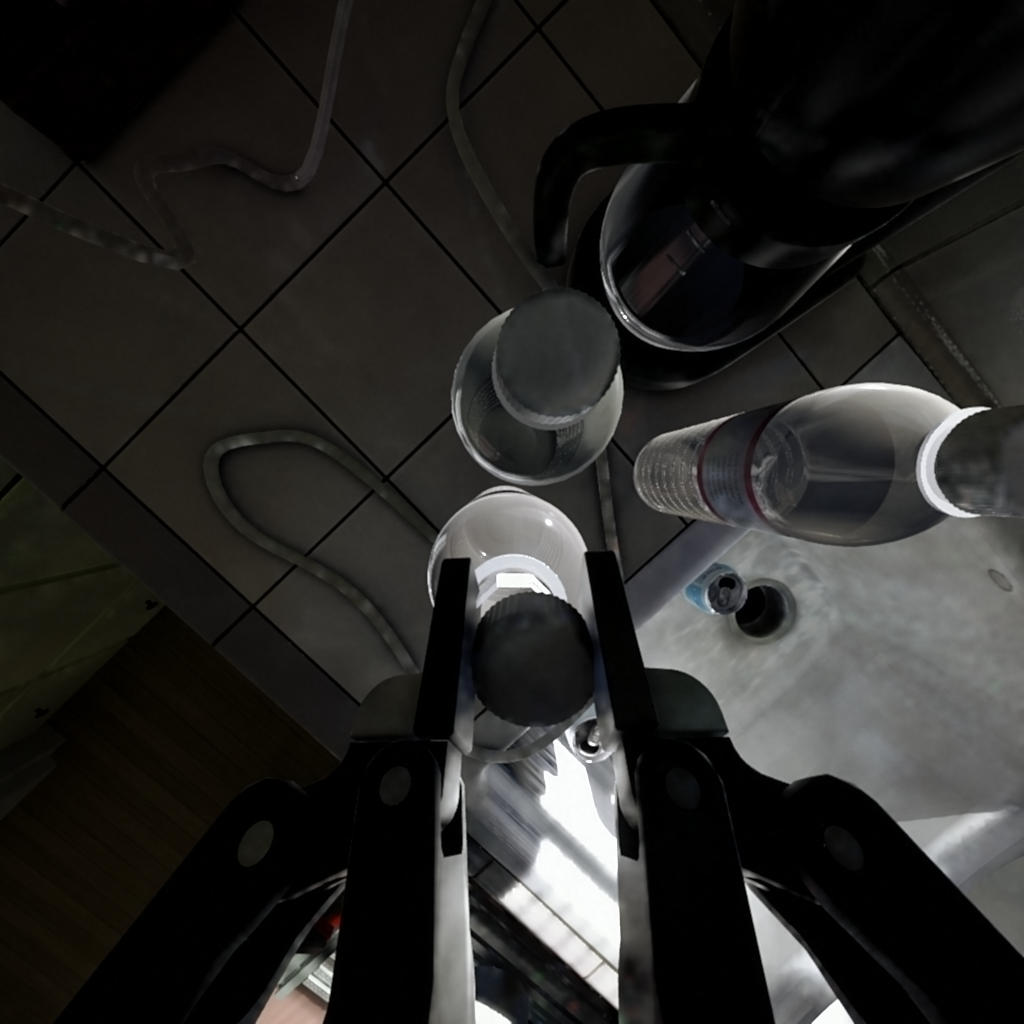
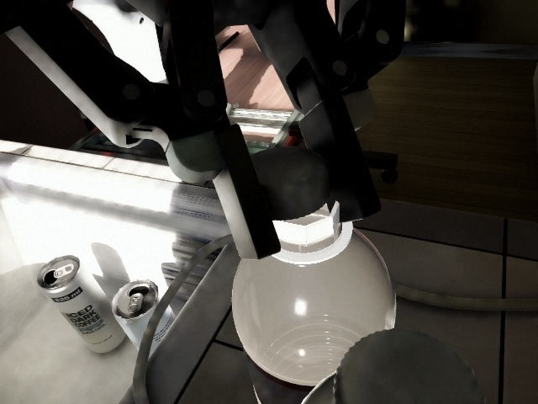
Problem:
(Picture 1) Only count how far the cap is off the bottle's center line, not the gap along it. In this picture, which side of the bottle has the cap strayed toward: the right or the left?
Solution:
It has strayed toward the right.
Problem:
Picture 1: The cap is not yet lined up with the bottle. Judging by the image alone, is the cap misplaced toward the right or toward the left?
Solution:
Toward the right
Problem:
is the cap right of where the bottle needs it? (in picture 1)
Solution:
yes
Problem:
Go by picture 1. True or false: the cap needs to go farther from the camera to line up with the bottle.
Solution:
False
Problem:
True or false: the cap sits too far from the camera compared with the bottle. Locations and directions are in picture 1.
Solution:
True
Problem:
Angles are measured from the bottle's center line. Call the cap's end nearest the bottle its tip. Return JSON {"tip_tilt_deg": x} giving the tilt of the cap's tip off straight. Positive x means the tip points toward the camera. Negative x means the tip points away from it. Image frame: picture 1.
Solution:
{"tip_tilt_deg": 5}
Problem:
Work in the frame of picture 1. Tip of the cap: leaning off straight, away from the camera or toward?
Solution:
Toward
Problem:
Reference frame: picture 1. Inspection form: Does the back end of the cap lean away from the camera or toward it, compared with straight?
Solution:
The back end leans 5° away from the camera.
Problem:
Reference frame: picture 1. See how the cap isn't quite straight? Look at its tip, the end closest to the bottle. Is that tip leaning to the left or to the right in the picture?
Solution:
Right
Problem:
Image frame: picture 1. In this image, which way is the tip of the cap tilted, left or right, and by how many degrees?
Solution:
Right, 5 degrees
